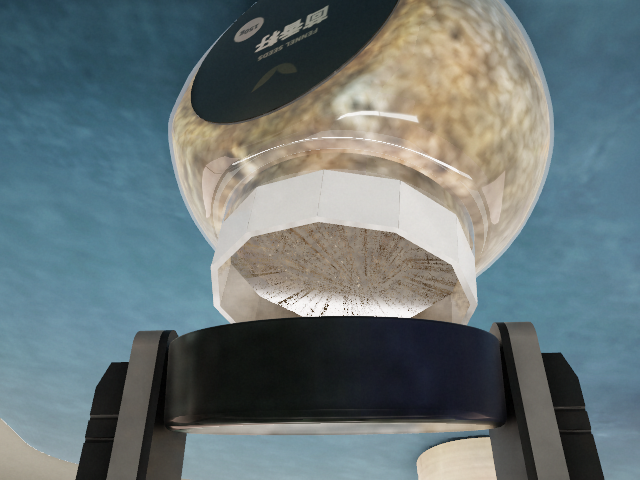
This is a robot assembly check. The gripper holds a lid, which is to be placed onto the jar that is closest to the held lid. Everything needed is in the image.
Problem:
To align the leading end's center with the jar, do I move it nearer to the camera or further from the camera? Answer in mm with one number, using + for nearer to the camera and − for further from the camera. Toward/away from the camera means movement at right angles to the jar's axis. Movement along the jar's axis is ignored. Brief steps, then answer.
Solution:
Leading end at (333, 349), jar at (340, 305)
Gap along the axis ≈ 12.0 mm
Pushed straight on, it lands at (338, 298)
Its miss has a component of 6.6 px nearer to the camera
Scale that way ≈ 2.63 px/mm
Offset = 6.6 / 2.63 = 2.5 mm
Answer: -2.5
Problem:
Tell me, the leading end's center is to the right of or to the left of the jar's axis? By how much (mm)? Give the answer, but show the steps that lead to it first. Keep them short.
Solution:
Leading end at (333, 349), jar at (340, 305)
Gap along the axis ≈ 12.0 mm
Pushed straight on, it lands at (338, 298)
Its miss has a component of 2.1 px to the left
Scale that way ≈ 4.75 px/mm
Offset = 2.1 / 4.75 = 0.4 mm
Answer: Left, 0.4 mm
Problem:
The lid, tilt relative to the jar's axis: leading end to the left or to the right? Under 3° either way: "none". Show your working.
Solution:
Leading end at (333, 349)
10 mm back along its center line: (334, 401)
If it were straight, that would be at (328, 396)
The difference has a component of 6.7 px to the right
At about 5.29 px/mm, that's 6.7 / 5.29 = 1.3 mm
Its back end leans asin(1.3 / 10) = 7° that way, so its leading end points to the left
Answer: Left
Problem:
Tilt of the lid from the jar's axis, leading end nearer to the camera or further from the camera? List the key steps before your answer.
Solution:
If it were straight, the lid would be seen about 61° from end-on
It's seen about 81° from end-on
Its back end leans 81 - 61 = 20° further from the camera, so its leading end points nearer to the camera
Answer: Nearer
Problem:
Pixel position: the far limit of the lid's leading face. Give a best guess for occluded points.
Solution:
(325, 369)
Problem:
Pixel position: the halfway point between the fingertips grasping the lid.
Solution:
(333, 351)
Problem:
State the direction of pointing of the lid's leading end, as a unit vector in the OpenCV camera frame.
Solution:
[-0.01, -0.94, 0.33]
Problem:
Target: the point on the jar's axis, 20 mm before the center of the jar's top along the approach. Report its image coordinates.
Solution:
(330, 392)
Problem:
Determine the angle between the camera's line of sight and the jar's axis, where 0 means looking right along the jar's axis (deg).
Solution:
57°
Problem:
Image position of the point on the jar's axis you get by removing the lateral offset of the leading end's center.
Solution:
(334, 355)
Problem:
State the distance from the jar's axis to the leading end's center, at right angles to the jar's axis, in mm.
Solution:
2.5 mm
